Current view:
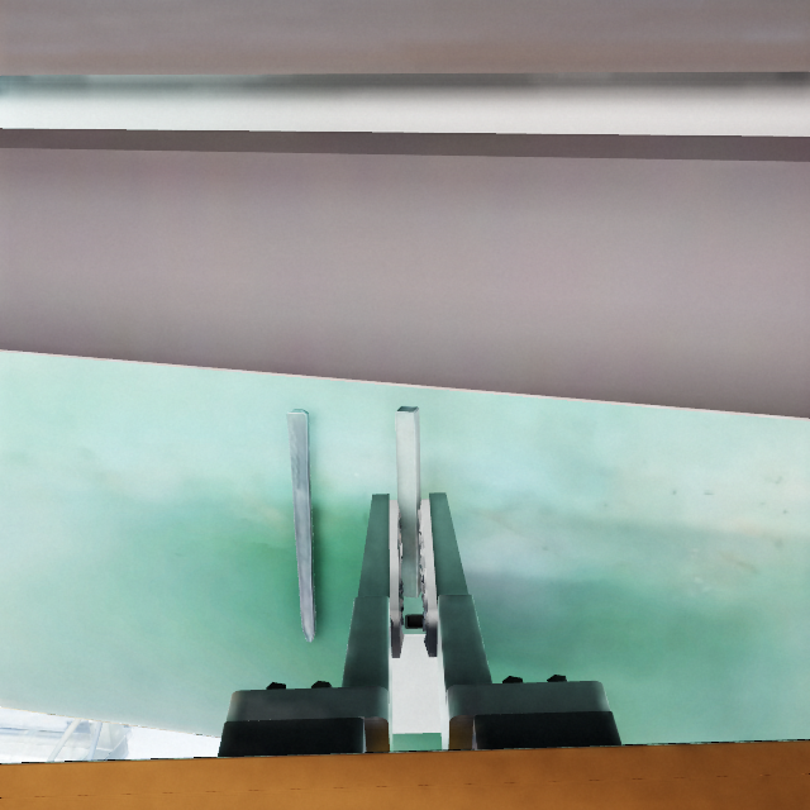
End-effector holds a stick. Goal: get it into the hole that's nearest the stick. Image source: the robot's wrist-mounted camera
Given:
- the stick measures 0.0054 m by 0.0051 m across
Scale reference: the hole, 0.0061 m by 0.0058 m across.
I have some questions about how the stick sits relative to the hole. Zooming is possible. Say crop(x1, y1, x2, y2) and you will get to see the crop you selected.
crop(330, 510, 510, 690)
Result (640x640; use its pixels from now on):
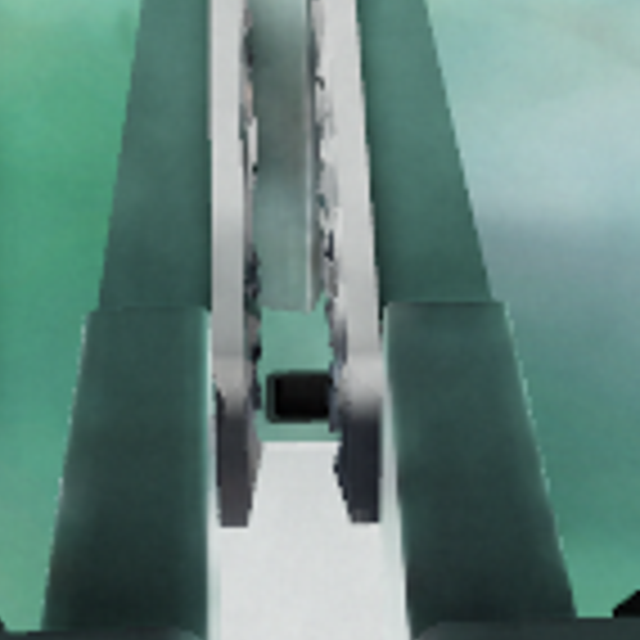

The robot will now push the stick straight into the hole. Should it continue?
Not yet. Swing the stick's rear end 2.8° farther from the camera, pivoting on its leading end. Roll it 15.7° counterclockwise, as seen from its rear end. Shift the stick 1.6 mm right. Then slide it straight in.

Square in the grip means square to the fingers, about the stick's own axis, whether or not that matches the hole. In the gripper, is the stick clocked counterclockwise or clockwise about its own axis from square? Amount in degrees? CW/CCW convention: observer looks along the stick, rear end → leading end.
Unclear from this view: probably between 34.0° clockwise and 6.0° clockwise. I'd look again from closer, or from another side.

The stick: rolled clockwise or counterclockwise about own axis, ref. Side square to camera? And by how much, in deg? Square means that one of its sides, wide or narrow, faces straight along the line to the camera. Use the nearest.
Unclear from this view: probably between 20.0° clockwise and 9.0° counterclockwise. I'd look again from closer, or from another side.
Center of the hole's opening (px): (312, 396)
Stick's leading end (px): (288, 293)
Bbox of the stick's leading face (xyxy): [246, 270, 330, 316]
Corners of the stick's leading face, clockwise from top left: (266, 270), (330, 279), (312, 316), (246, 307)
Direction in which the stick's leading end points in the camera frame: [0.02, 0.95, 0.30]
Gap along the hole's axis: 8.9 mm
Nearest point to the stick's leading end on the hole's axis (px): (309, 291)
